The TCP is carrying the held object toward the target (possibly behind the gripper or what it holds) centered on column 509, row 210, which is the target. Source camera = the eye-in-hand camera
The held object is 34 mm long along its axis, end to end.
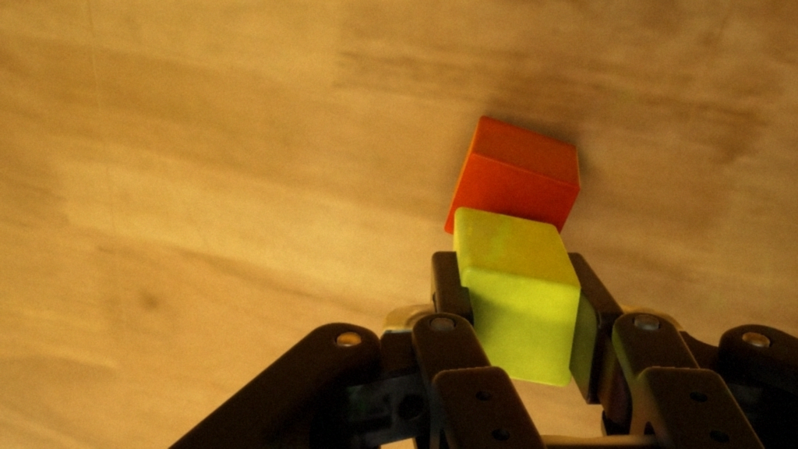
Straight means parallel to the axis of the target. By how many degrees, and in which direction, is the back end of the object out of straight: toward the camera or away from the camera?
3°, toward the camera
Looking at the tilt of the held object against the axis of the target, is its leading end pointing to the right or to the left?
left
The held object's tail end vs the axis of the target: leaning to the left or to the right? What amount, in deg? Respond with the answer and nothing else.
10 deg right
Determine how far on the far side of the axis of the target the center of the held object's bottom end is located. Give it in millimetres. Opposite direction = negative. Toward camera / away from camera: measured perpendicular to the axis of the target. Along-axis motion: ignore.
8.5
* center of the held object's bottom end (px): [502, 260]
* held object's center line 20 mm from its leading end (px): [511, 298]
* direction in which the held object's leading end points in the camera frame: [0.02, -0.44, 0.90]
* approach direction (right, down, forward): [0.20, -0.47, 0.86]
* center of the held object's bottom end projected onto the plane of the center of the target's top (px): [505, 236]
